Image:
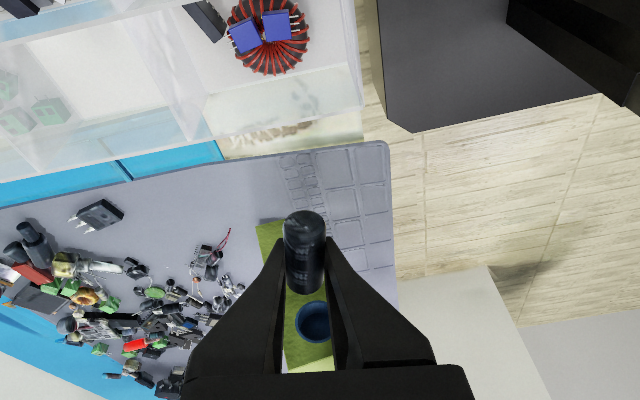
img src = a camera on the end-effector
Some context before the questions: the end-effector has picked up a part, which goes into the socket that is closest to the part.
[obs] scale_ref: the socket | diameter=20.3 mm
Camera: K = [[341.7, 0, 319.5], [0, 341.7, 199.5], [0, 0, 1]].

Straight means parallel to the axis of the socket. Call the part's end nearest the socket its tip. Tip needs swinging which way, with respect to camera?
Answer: Away from the camera.
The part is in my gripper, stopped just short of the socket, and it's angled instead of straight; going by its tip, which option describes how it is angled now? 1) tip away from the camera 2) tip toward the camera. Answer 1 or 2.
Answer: 2
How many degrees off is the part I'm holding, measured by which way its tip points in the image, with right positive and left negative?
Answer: -5°
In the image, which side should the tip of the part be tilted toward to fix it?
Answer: Right
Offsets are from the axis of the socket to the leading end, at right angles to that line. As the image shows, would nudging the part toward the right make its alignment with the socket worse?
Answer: No
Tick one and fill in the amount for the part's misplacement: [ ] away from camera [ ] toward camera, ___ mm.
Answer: Away from camera, 14.4 mm
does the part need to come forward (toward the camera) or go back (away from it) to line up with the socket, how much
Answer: forward, 14.4 mm
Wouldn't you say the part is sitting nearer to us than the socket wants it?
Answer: No
